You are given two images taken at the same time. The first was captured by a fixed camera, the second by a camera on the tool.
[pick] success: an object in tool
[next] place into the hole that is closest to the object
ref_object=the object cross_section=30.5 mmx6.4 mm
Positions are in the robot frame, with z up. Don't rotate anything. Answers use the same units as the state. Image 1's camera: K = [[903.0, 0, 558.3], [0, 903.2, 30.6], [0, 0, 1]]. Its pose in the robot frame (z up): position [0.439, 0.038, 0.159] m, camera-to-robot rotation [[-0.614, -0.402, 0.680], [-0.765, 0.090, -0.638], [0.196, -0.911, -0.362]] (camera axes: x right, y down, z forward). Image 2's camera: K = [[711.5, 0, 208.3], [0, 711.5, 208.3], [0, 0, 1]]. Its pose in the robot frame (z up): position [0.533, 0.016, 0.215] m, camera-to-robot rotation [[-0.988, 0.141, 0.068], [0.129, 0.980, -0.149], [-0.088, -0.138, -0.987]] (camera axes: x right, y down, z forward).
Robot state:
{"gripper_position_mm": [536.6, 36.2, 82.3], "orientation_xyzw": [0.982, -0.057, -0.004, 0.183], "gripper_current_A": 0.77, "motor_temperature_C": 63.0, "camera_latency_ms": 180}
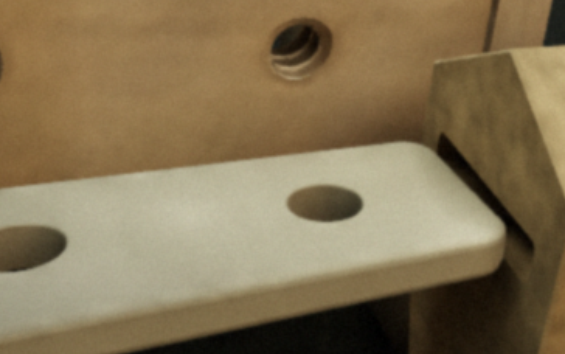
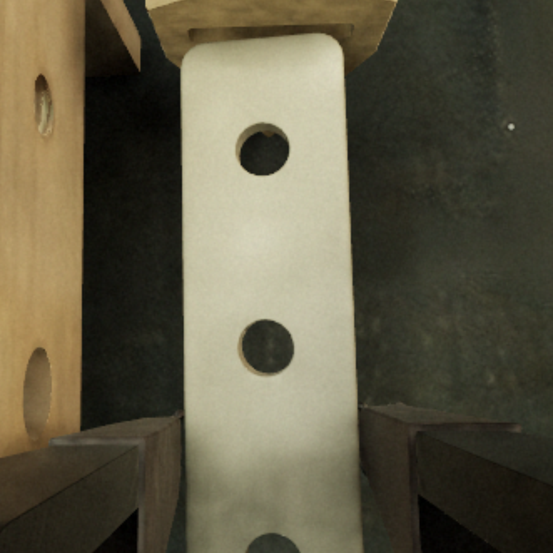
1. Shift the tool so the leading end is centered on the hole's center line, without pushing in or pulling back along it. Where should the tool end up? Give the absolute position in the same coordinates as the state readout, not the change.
[535.0, 36.4, 82.7]
